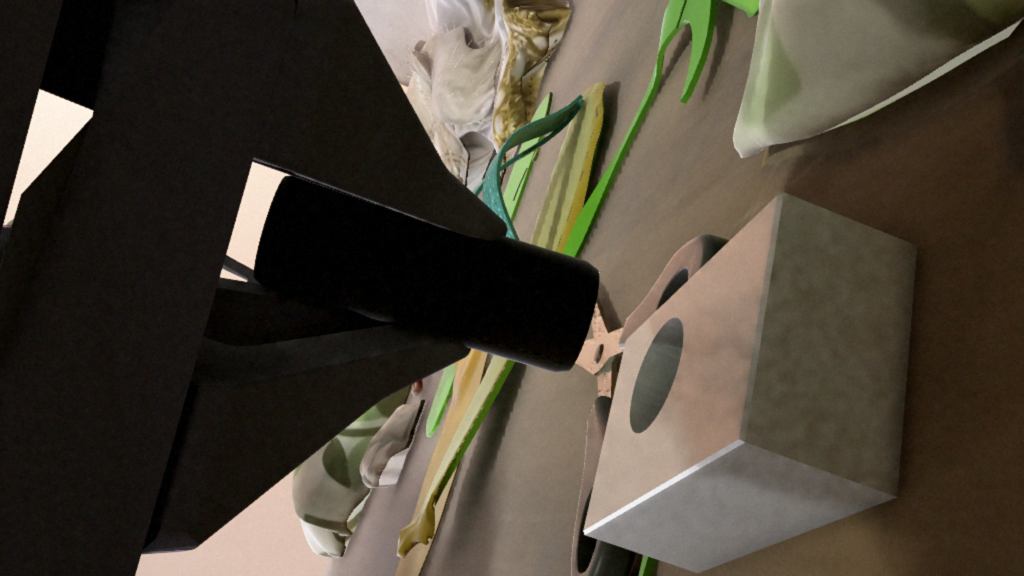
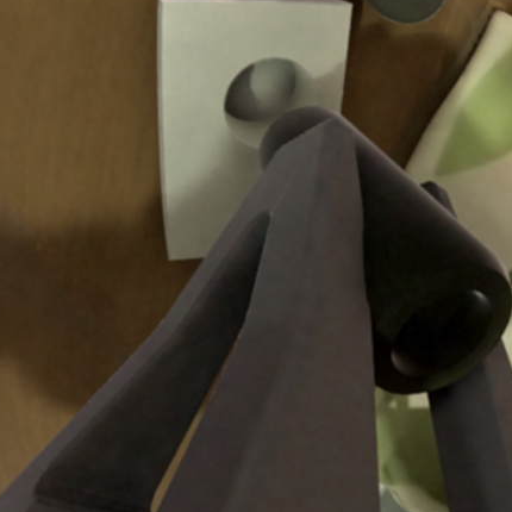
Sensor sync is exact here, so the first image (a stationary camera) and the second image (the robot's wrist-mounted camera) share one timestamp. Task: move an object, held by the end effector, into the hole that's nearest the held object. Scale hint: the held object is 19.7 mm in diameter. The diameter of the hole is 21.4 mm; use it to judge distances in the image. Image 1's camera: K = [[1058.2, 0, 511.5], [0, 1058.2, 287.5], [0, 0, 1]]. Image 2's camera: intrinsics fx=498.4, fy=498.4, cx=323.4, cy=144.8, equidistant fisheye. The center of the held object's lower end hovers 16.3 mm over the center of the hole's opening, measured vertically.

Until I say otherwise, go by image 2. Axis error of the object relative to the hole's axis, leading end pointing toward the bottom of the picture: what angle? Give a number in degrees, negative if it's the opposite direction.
4

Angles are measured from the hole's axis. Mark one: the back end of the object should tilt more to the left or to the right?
right

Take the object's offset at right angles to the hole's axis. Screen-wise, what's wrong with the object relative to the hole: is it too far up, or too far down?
It's too far down on the screen.

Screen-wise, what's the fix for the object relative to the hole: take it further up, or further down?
Take it further up on the screen.

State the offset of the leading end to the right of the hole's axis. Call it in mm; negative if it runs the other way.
3

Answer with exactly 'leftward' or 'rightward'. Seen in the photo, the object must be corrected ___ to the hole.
leftward
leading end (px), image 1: (581, 319)
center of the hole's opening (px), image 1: (655, 375)
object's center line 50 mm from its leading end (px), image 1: (295, 235)
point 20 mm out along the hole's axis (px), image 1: (550, 336)
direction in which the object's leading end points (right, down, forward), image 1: [0.95, 0.28, 0.11]
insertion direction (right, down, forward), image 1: [0.93, 0.34, 0.14]
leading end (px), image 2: (305, 151)
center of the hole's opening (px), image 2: (272, 105)
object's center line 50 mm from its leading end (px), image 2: (425, 312)
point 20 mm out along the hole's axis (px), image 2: (298, 140)
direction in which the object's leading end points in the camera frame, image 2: [-0.30, -0.34, 0.89]
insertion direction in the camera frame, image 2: [-0.33, -0.40, 0.86]
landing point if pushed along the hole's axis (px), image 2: (284, 121)
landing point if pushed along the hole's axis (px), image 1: (668, 352)

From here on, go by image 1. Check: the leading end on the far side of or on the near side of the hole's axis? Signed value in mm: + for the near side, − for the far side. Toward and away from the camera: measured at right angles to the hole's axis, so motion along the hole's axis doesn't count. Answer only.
2
